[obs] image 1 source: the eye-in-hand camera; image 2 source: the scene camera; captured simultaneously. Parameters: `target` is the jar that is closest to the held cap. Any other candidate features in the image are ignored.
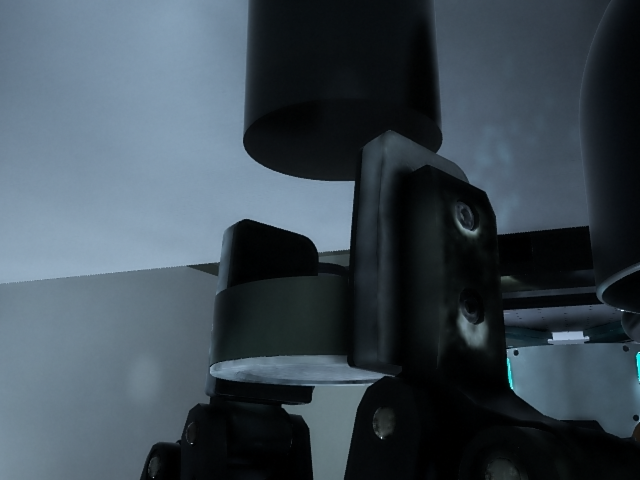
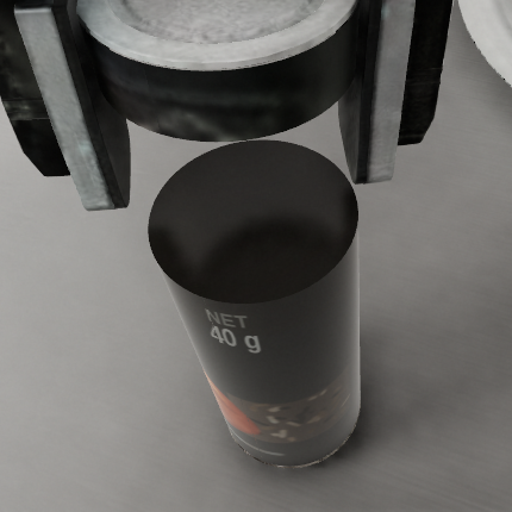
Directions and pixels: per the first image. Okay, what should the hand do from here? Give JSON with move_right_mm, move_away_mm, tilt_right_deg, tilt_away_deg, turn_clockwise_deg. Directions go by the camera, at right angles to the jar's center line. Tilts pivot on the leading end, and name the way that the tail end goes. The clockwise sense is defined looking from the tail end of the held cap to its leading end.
{"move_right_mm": 3.3, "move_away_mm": 4.0, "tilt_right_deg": 0, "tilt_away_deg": 4, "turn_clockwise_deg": 0}
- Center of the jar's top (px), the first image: (342, 146)
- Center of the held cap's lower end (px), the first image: (325, 304)
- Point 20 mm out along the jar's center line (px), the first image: (343, 241)
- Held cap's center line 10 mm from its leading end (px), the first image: (325, 360)
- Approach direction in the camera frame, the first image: [0.00, -0.97, 0.25]
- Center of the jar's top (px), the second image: (253, 214)
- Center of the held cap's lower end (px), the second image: (229, 55)
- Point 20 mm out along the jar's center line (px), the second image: (237, 138)
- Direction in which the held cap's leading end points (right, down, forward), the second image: [-0.01, 0.62, 0.78]
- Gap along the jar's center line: 33.0 mm
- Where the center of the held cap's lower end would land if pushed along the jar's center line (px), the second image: (256, 193)
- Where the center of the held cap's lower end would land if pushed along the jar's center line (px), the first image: (325, 138)

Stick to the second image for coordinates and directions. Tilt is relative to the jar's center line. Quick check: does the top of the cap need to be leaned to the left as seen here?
Yes.

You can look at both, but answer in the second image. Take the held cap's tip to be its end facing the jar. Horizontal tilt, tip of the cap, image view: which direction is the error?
Left

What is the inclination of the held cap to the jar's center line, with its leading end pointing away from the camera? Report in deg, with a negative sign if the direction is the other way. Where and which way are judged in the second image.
-2.5

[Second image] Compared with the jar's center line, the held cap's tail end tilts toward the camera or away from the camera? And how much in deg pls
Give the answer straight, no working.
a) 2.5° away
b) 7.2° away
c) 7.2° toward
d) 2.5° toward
a
